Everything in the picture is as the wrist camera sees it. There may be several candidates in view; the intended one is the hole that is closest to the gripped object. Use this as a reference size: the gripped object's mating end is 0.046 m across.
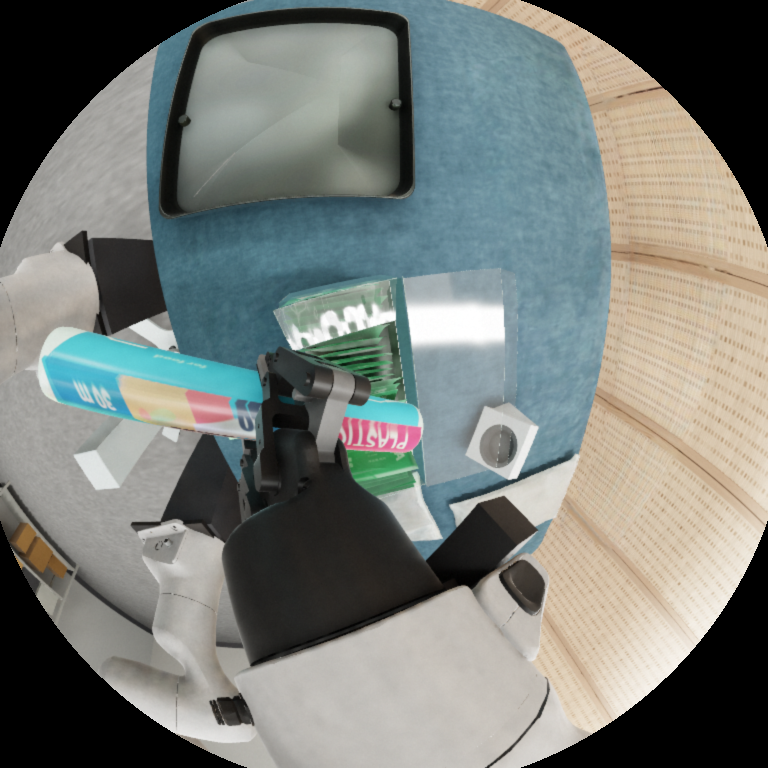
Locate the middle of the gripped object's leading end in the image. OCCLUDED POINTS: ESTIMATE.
[406, 428]

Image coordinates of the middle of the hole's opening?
[497, 446]

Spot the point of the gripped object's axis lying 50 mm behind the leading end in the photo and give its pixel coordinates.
[362, 422]

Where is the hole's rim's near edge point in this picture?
[513, 447]

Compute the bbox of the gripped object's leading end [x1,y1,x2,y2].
[390, 404, 424, 452]

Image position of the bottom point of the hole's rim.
[495, 463]

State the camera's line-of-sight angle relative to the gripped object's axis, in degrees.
45.9 deg

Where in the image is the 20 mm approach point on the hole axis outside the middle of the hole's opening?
[491, 445]

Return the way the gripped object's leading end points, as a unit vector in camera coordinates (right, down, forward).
[0.77, 0.19, 0.61]

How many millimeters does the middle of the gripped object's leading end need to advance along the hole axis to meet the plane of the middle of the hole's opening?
Hard to tell from this far: about 147 to 189 mm. A closer look would help.

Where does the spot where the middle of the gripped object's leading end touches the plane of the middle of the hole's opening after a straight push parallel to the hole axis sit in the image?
[498, 439]

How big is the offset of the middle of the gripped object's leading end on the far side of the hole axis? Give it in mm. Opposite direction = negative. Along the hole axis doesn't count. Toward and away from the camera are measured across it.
1
